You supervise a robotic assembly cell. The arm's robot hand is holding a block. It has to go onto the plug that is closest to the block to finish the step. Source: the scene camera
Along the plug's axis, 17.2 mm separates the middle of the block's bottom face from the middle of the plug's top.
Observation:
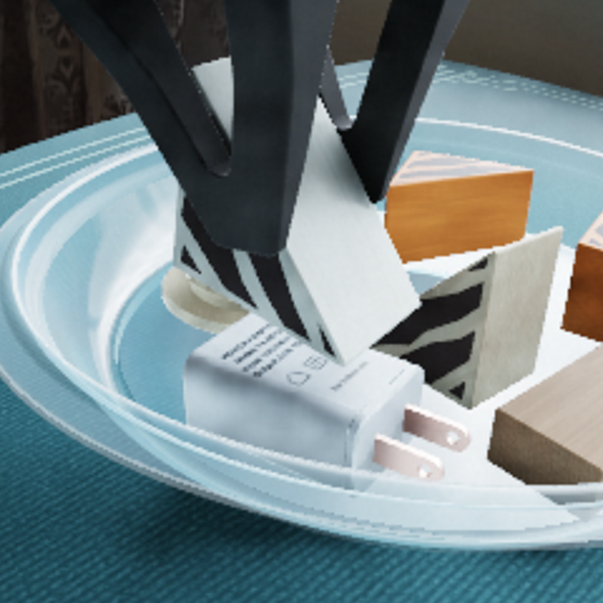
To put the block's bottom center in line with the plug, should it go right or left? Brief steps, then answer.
Bottom at [296, 285], plug at [303, 358]
Gap along the axis ≈ 17.2 mm
Pushed straight on, it lands at [295, 359]
Its miss has a component of 7.7 px left
Scale that way ≈ 4.84 px/mm
Offset = 7.7 / 4.84 = 1.6 mm
=> right
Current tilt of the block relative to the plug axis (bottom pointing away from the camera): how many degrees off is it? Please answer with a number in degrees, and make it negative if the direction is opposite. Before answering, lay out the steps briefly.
If it were straight, the block would be seen about 64° from end-on
It's seen about 54° from end-on
Its top leans 64 - 54 = 10° closer to the camera, so its bottom points farther from the camera
=> 10
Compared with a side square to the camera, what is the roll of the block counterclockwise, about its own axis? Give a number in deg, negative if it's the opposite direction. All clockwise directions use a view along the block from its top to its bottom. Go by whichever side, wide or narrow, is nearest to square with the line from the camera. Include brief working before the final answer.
Across its bottom, its midline runs from [216, 240] to [384, 336]
Square to the camera, that would run from [192, 265] to [400, 306]
So it's rolled about 30° clockwise
=> -30
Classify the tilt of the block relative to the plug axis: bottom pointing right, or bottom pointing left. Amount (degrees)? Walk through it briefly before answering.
Bottom at [296, 285]
30 mm back along its center line: [324, 150]
If it were straight, that would be at [298, 137]
The difference has a component of 25.8 px right
At about 5.71 px/mm, that's 25.8 / 5.71 = 4.5 mm
Its top leans asin(4.5 / 30) = 9° that way, so its bottom points left
=> left, 9°
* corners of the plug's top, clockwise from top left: [183, 355], [256, 306], [424, 362], [363, 423]
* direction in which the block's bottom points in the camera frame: [-0.16, 0.63, 0.76]
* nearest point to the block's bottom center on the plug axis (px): [304, 283]
